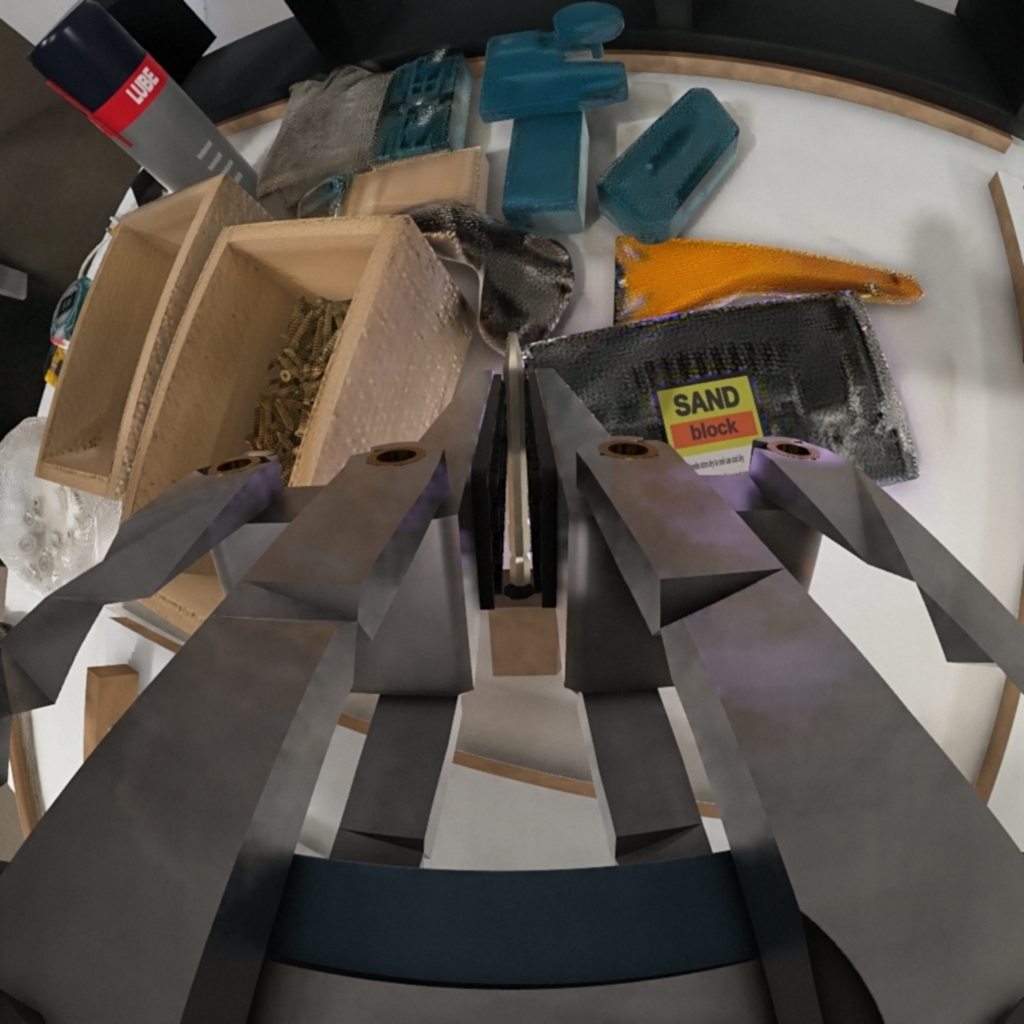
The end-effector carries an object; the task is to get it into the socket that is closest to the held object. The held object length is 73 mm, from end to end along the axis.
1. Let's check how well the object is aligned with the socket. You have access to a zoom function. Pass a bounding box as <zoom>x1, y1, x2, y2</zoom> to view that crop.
<zoom>440, 480, 590, 630</zoom>
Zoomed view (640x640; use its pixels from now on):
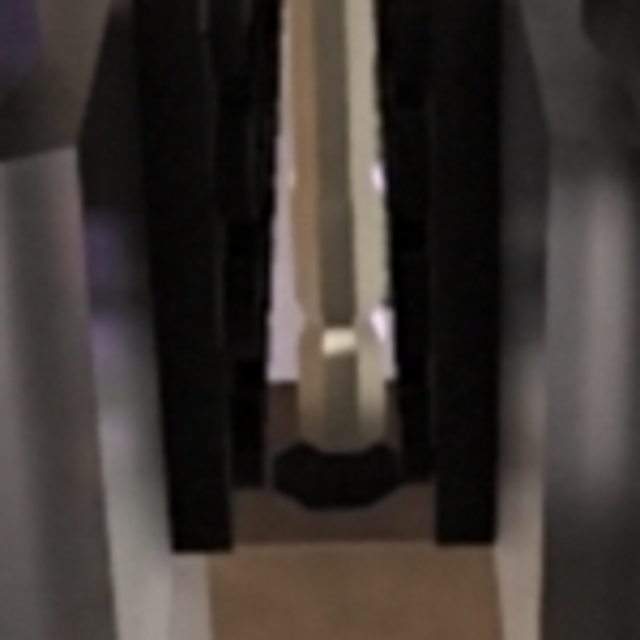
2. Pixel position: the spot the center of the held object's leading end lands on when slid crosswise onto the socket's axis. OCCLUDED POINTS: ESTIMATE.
(337, 446)
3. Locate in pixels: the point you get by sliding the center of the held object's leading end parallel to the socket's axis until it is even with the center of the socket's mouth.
(343, 450)
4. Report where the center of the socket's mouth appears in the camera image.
(337, 471)
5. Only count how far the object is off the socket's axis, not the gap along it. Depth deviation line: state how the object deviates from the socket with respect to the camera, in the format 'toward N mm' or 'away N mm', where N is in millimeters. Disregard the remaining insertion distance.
away 2.6 mm
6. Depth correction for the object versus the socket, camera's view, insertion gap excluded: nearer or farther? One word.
nearer
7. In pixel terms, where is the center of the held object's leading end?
(342, 425)
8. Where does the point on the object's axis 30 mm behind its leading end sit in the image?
(330, 50)
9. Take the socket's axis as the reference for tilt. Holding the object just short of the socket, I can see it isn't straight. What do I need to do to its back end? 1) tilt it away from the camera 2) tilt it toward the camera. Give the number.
1
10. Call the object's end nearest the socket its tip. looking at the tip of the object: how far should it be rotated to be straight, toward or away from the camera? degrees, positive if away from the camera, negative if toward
-5°
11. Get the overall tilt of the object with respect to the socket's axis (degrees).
5°
